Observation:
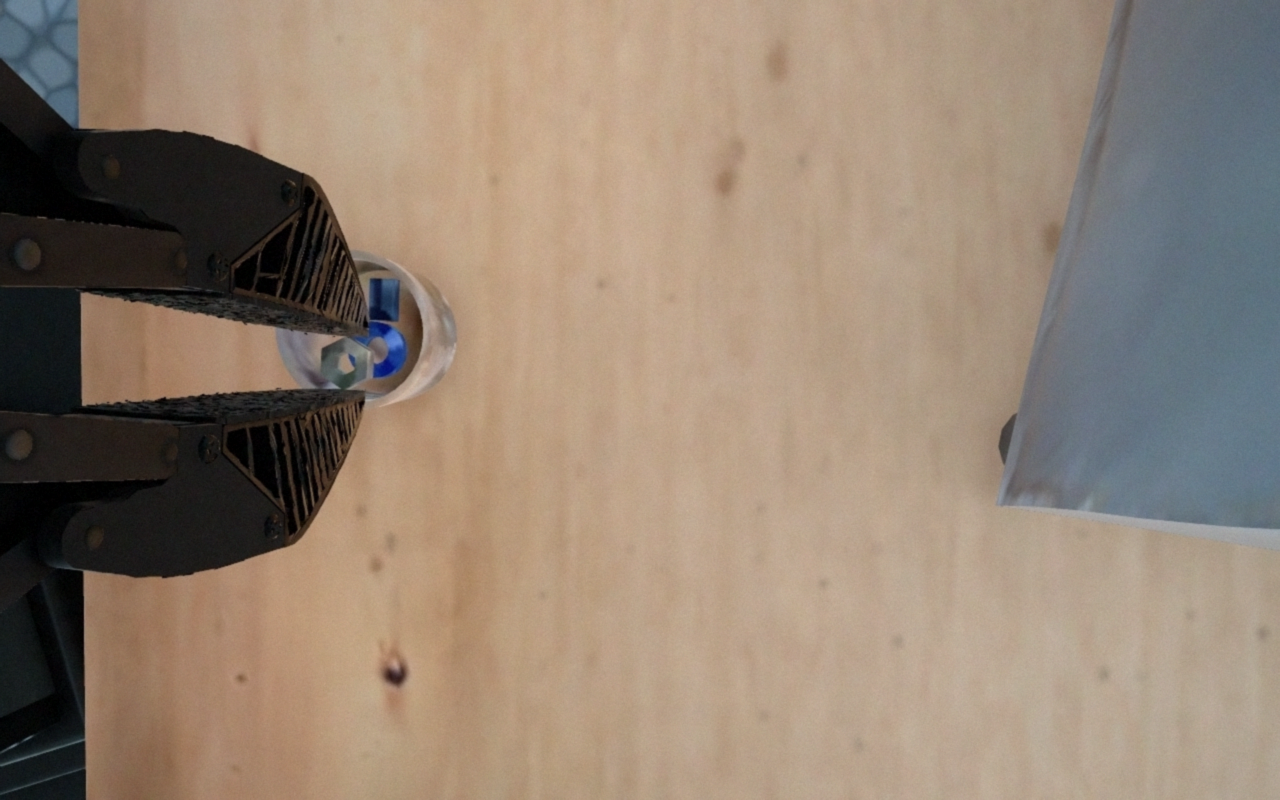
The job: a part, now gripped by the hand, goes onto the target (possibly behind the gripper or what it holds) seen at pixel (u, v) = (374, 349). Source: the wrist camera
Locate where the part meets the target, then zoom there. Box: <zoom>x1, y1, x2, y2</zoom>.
<zoom>310, 290, 470, 450</zoom>
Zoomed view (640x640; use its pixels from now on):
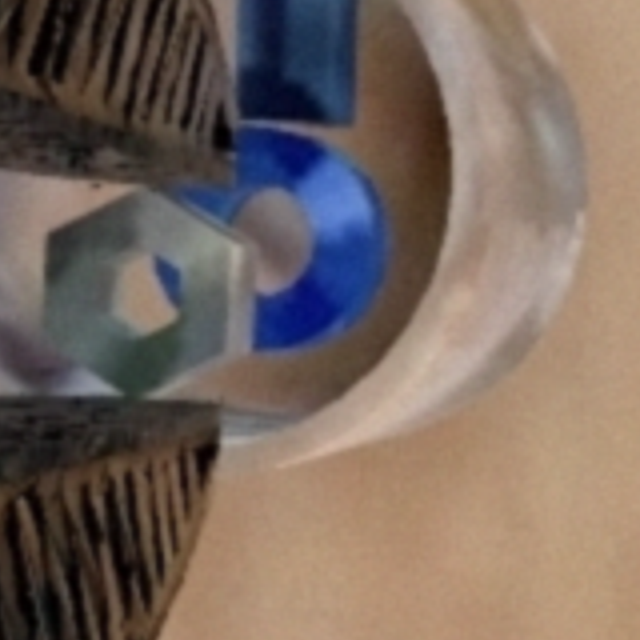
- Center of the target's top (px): (259, 238)
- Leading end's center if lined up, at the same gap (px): (86, 214)
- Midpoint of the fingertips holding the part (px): (156, 292)
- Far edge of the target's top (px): (150, 226)
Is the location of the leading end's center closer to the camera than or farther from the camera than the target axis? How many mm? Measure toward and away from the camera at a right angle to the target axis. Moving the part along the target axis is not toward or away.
5.6 mm closer
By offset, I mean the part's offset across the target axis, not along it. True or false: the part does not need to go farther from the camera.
False
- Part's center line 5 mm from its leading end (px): (136, 292)
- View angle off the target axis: 23 degrees
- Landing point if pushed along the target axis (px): (328, 308)
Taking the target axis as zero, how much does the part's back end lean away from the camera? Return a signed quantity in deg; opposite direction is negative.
-5
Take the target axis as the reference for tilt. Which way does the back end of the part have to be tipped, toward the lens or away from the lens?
Away from the lens
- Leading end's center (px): (164, 293)
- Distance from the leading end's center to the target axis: 7.1 mm
